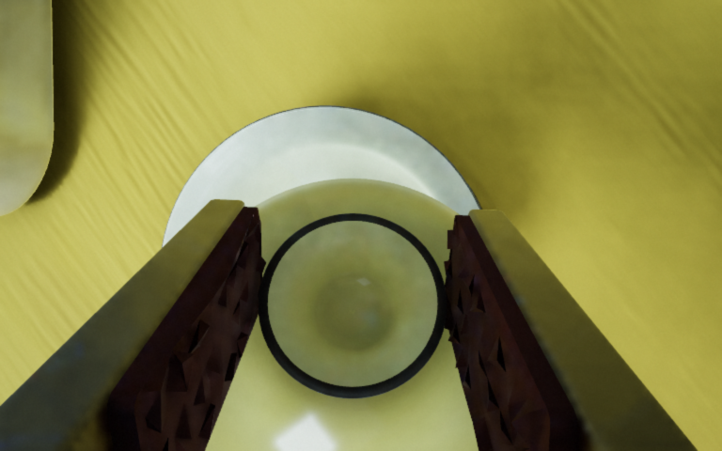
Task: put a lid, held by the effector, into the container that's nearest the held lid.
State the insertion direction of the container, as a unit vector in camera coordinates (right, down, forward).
[0.14, 0.00, 0.99]

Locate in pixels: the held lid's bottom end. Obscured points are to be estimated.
(352, 337)

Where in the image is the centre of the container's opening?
(319, 277)

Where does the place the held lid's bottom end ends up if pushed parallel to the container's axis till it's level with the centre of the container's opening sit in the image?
(366, 315)

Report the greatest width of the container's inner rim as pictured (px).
330 px

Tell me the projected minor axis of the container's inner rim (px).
320 px

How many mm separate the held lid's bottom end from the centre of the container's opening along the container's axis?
Hard to tell when looking along the axis: roughly 21 to 34 mm. A side view would help.

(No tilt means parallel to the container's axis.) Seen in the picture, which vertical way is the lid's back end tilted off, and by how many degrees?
Up, 24.2°

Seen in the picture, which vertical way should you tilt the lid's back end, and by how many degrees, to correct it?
Down, 24.2°

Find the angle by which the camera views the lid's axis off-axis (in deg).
10.6 degrees

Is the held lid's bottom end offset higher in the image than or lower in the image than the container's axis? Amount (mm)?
lower, 10 mm

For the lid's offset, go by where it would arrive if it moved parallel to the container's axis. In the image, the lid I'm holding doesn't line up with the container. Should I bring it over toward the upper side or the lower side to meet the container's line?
upper

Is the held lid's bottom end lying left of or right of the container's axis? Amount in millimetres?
right, 12 mm

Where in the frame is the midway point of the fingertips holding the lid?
(354, 258)

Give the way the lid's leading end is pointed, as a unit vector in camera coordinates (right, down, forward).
[-0.02, 0.41, 0.91]

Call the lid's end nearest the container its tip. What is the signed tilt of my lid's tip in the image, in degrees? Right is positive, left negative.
-8.4°

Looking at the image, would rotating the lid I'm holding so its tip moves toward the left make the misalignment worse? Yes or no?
Yes
